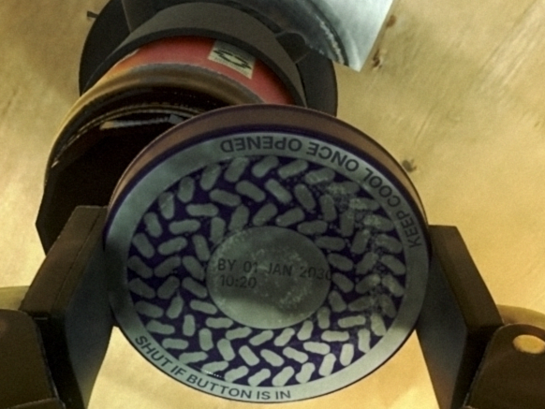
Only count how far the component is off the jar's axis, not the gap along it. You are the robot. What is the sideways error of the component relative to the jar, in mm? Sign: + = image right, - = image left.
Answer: +24 mm
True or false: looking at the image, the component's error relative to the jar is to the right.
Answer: True
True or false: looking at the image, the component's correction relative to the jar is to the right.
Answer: False
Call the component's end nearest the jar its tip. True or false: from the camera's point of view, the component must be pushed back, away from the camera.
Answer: True
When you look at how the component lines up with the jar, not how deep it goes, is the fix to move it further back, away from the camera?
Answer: Yes
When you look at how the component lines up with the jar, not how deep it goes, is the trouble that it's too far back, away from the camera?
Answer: No
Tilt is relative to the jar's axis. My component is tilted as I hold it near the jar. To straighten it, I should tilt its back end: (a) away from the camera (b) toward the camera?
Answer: b
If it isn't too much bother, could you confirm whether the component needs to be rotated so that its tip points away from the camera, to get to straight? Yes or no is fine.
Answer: Yes
